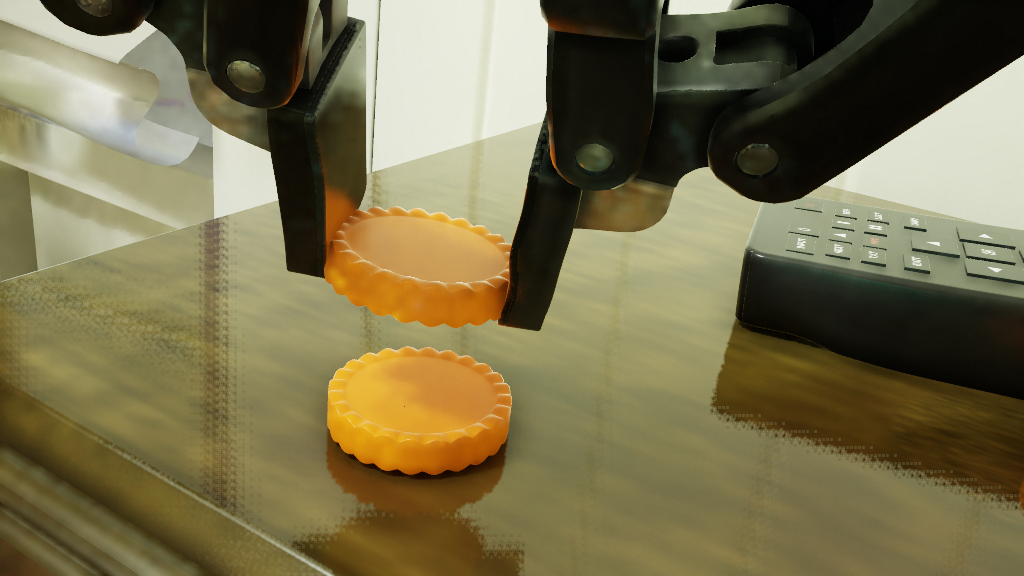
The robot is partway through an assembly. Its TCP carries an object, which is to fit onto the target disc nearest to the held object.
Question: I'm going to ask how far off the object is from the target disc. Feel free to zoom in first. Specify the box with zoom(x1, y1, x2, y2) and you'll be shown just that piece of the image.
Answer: zoom(220, 200, 570, 550)
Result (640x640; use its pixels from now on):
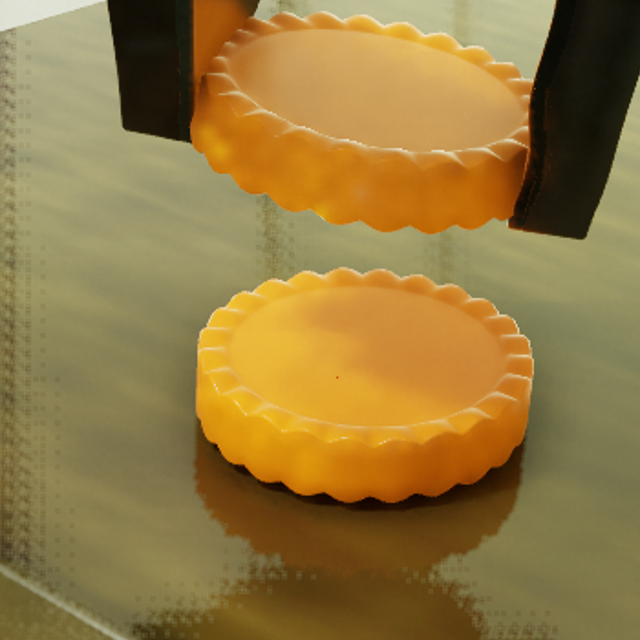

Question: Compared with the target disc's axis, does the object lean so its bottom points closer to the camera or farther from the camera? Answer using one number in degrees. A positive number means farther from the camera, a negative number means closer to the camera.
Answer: 0.7

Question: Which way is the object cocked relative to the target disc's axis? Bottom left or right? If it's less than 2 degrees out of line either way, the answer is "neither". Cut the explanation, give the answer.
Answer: left

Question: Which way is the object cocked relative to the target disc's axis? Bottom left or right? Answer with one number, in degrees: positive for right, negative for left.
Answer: -6.1

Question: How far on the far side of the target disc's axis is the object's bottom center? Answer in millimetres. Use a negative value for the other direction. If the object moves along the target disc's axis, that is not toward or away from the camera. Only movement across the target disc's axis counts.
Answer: -0.7

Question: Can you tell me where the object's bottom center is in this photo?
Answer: [366, 149]

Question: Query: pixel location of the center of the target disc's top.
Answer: [367, 345]

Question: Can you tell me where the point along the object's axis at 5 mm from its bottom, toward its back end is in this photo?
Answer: [375, 99]

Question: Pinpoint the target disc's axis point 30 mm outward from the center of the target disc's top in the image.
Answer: [388, 50]

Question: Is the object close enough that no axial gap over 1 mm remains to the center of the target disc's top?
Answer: no

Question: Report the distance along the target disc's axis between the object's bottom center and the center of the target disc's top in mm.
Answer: 20.6 mm

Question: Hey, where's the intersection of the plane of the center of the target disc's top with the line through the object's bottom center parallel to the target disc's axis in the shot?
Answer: [353, 348]
